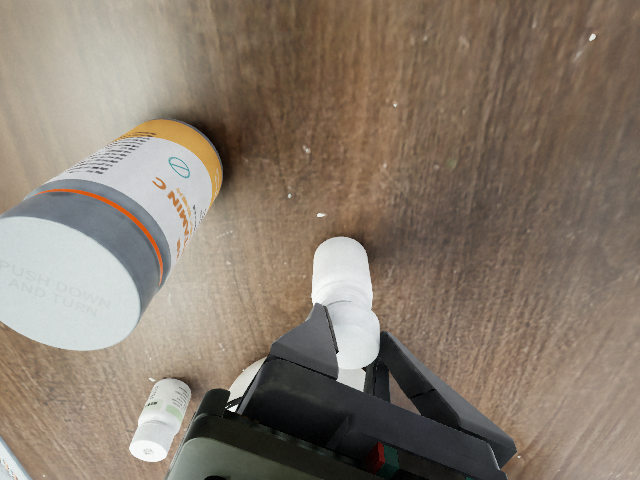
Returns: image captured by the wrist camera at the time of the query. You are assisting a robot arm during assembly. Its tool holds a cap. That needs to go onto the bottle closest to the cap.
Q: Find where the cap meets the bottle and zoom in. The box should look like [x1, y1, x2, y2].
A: [310, 260, 420, 370]
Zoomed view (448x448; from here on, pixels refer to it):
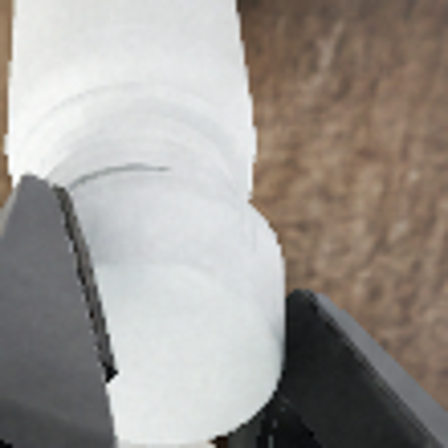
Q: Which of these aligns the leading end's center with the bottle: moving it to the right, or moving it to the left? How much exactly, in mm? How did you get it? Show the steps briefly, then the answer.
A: Leading end at (157, 264), bottle at (134, 244)
Gap along the axis ≈ 3.6 mm
Pushed straight on, it lands at (156, 243)
Its miss has a component of 21.6 px to the right
Scale that way ≈ 8.28 px/mm
Offset = 21.6 / 8.28 = 2.6 mm
Answer: left, 2.6 mm
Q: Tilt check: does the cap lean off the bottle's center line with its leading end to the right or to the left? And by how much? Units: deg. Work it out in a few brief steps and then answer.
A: Leading end at (157, 264)
10 mm back along its center line: (152, 326)
If it were straight, that would be at (161, 326)
The difference has a component of 8.4 px to the left
At about 8.82 px/mm, that's 8.4 / 8.82 = 1.0 mm
Its back end leans asin(1.0 / 10) = 6° that way, so its leading end points to the right
Answer: right, 6°
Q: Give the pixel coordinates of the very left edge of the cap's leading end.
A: (34, 260)
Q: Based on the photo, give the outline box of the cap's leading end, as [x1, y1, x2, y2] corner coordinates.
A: [35, 168, 282, 353]
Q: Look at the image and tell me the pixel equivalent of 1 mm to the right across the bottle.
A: 8.3
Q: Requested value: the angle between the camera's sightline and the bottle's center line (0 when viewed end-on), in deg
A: 43°
